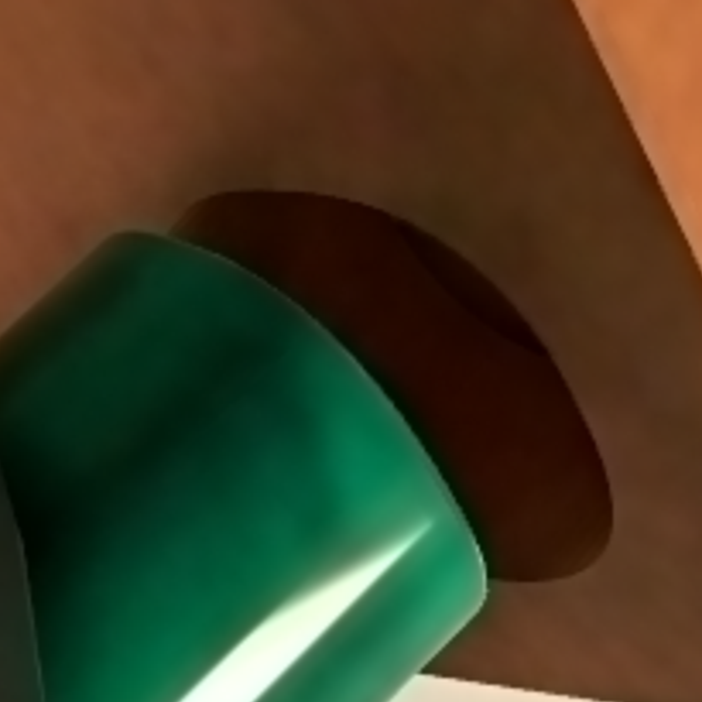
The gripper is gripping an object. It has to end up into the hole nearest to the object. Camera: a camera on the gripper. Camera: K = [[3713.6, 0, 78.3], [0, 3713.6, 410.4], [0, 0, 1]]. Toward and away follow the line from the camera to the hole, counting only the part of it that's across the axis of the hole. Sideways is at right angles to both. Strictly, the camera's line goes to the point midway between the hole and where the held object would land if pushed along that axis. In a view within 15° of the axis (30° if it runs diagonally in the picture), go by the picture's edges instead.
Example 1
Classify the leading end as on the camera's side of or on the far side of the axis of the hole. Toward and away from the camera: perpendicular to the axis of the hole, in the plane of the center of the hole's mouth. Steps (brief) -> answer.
Leading end at (295, 418), hole at (382, 390)
Gap along the axis ≈ 3.9 mm
Pushed straight in, it lands at (354, 350)
Its miss has a component of 12.2 px towards the camera
Scale that way ≈ 14.28 px/mm
Offset = 12.2 / 14.28 = 0.9 mm
Final answer: Camera's side
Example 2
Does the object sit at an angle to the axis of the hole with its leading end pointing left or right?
Right
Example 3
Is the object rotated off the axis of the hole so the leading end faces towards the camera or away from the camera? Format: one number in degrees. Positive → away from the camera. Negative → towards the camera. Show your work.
If it were straight, the object would be seen about 59° from end-on
It's seen about 72° from end-on
Its rear end leans 72 - 59 = 13° away from the camera, so its leading end points towards the camera
Final answer: -13
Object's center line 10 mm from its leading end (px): (106, 601)
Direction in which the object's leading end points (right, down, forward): [0.70, -0.66, 0.28]
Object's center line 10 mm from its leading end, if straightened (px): (137, 600)
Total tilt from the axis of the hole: 13°
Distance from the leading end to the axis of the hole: 2.0 mm
